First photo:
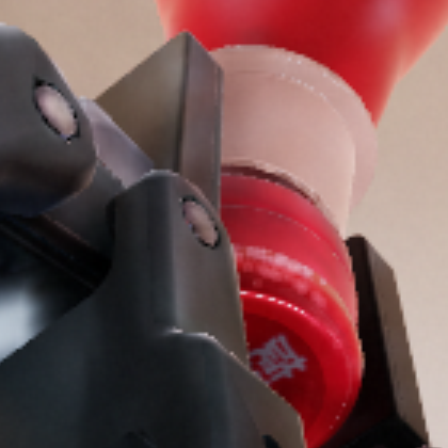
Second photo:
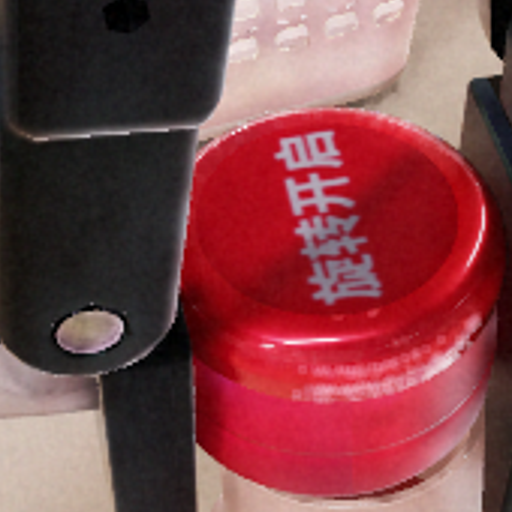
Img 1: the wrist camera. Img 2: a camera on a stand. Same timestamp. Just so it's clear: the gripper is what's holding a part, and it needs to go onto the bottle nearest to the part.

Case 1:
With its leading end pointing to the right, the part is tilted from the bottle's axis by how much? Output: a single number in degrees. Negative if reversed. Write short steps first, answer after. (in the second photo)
Leading end at (324, 363)
10 mm back along its center line: (324, 290)
If it were straight, that would be at (319, 274)
The difference has a component of 4.7 px to the right
At about 12.25 px/mm, that's 4.7 / 12.25 = 0.4 mm
Its tail end leans asin(0.4 / 10) = 2° that way, so its leading end points to the left
So: -2
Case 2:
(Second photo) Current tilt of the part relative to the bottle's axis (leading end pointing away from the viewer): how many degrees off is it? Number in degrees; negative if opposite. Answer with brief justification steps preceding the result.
If it were straight, the part would be seen about 48° from end-on
It's seen about 37° from end-on
Its tail end leans 48 - 37 = 11° toward the viewer, so its leading end points away from the viewer
So: 11
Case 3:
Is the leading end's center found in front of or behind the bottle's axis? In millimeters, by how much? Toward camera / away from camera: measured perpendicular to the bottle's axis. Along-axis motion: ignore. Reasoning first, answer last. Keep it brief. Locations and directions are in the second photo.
The second photo: leading end at (324, 363), bottle at (347, 407)
The first photo: leading end at (225, 280), bottle at (237, 242)
Let g be the gap along the axis, d the offset away from the second photo's camera, and s the offset to the right in the second photo
s ≈ -1.9 mm
In the second photo it looks 3.9 mm out along the axis: 0.72 g + 0.69 d + 0.01 s = 3.9
In the first photo it looks -0.2 mm across the axis (right is positive): -0.79 d - 0.61 s = -0.2
Solving: g = 3.8 mm, d = 1.7 mm
So: 1.7 mm behind
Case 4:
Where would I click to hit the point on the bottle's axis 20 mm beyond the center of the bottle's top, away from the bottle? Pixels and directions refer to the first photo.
(207, 369)
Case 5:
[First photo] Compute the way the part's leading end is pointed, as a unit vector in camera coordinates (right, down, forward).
[-0.03, -0.55, 0.84]
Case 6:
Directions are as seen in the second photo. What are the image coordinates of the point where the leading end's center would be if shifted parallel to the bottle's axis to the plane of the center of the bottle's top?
(325, 394)
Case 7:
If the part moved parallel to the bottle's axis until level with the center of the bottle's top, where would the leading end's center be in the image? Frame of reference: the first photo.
(231, 258)
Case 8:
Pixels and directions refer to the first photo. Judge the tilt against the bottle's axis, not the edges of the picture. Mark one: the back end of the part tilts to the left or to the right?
right
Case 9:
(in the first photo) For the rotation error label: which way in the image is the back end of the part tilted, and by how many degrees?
Right, 7°
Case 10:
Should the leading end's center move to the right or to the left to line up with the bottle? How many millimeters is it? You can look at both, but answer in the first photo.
0.2 mm right
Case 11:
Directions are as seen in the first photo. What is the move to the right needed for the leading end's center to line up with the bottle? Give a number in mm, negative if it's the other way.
0.2
